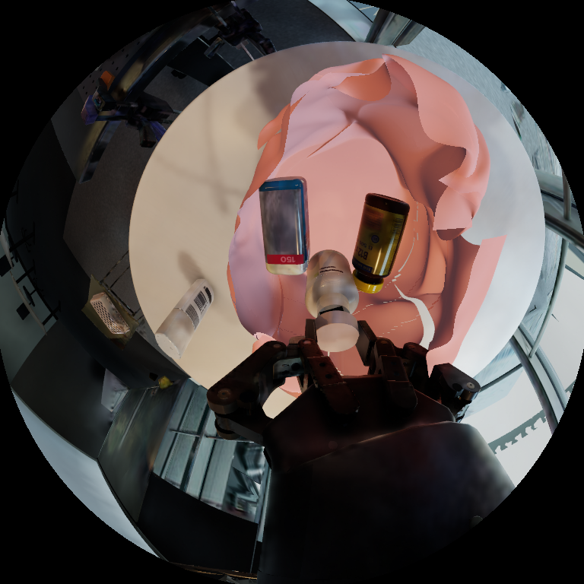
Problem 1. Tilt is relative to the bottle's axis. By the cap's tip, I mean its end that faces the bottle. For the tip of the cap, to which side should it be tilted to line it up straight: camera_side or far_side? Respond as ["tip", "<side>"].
["tip", "far_side"]
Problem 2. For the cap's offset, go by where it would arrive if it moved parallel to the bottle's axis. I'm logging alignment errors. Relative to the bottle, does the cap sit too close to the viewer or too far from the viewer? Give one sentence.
It sits too close to the viewer.
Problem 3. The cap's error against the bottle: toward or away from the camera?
Toward
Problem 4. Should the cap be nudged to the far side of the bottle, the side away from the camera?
Yes
